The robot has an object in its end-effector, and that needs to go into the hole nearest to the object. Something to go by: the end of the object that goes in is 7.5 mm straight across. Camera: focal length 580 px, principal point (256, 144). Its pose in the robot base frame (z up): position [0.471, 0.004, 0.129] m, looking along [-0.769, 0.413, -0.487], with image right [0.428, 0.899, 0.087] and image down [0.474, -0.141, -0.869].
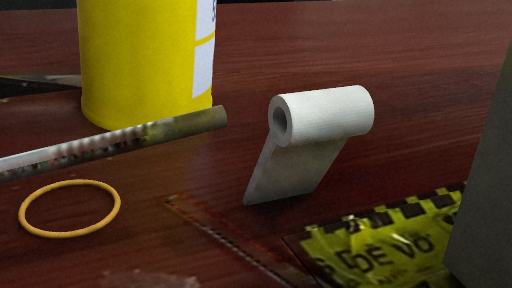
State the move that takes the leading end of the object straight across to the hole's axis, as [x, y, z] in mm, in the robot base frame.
[8.5, 0.0, 0.1]
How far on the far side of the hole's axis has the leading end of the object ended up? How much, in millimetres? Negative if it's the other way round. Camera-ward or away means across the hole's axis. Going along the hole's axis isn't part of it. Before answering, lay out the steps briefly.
Leading end at (223, 116), hole at (279, 121)
Gap along the axis ≈ 15.8 mm
Pushed straight in, it lands at (267, 110)
Its miss has a component of 10.3 px away from the camera
Scale that way ≈ 1.37 px/mm
Offset = 10.3 / 1.37 = 7.5 mm
Final answer: 7.5
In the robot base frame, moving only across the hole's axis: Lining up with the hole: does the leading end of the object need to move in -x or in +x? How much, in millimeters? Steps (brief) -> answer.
Move down in the image ≈ 4.1 mm, along [0.49, 0.00, -0.87]
Move away from the camera ≈ -7.5 mm, along [-0.87, 0.00, -0.49]
x: 4.1 × 0.49 + -7.5 × -0.87 = 8.5 mm
Final answer: +x, 8.5 mm
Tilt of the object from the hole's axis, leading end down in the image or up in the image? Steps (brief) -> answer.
Leading end at (223, 116)
50 mm back along its center line: (64, 156)
If it were straight, that would be at (61, 137)
The difference has a component of 19.2 px down in the image
At about 3.45 px/mm, that's 19.2 / 3.45 = 5.6 mm
Its rear end leans asin(5.6 / 50) = 6° that way, so its leading end points up in the image
Final answer: Up
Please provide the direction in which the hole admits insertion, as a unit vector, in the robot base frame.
[0.00, 1.00, 0.00]
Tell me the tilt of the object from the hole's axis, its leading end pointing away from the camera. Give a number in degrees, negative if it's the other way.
-7
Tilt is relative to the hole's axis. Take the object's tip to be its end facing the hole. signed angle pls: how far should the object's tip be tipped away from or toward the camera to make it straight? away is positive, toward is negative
+7°
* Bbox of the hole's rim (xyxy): [272, 106, 287, 136]
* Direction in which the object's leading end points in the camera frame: [0.92, -0.25, 0.29]
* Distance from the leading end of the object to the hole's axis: 8.5 mm
